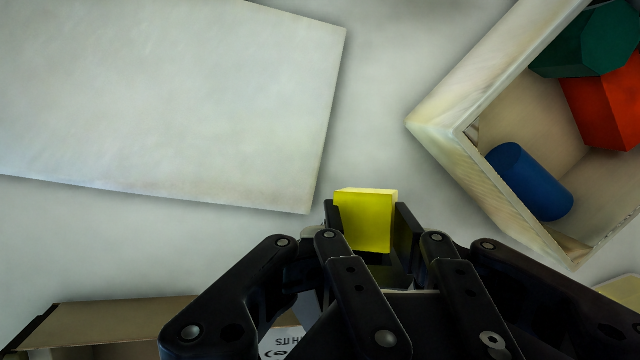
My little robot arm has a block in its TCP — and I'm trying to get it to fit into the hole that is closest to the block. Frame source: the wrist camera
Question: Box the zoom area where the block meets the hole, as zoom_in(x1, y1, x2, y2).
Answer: zoom_in(260, 170, 410, 320)
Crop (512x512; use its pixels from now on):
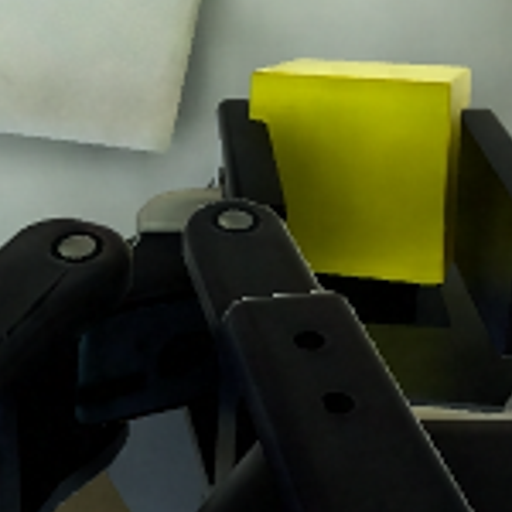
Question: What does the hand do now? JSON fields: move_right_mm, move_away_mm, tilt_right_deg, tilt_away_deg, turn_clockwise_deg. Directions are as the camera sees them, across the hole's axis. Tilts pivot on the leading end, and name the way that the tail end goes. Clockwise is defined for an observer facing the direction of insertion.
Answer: {"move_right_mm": -3.2, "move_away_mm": 6.1, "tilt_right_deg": 3, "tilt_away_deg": -12, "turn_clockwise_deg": -16}
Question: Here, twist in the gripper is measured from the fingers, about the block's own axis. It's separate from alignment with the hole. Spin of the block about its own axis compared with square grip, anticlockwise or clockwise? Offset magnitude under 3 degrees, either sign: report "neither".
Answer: Clockwise
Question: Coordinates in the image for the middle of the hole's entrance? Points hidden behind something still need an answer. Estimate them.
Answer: (338, 270)
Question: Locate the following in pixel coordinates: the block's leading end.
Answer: (359, 252)
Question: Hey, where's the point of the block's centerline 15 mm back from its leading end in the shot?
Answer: (363, 159)
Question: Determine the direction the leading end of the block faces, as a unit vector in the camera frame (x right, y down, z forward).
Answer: [-0.03, 1.00, 0.06]
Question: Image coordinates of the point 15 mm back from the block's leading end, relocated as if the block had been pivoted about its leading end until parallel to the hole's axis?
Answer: (367, 164)
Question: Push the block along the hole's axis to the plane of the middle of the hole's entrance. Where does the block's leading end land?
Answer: (356, 290)
